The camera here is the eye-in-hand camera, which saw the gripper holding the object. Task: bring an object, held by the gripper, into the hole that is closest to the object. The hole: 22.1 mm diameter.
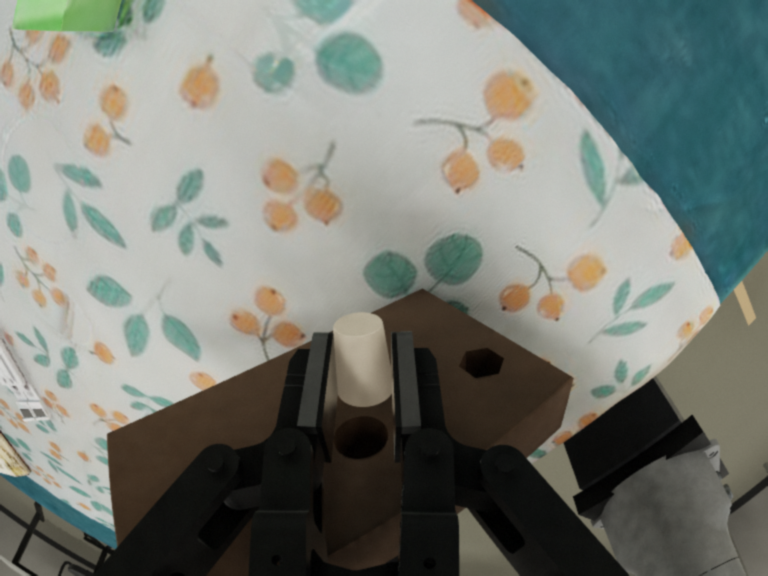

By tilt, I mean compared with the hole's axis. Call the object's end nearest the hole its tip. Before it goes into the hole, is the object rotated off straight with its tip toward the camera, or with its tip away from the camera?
It's rotated with its tip toward the camera.
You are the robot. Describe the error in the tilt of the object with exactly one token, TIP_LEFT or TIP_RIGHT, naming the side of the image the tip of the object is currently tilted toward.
TIP_LEFT
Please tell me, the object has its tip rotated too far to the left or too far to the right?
Too far to the left.
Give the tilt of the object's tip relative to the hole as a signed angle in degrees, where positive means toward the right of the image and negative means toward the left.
-4°
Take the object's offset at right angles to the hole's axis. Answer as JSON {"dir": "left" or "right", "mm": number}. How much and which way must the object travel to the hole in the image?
{"dir": "left", "mm": 6.1}
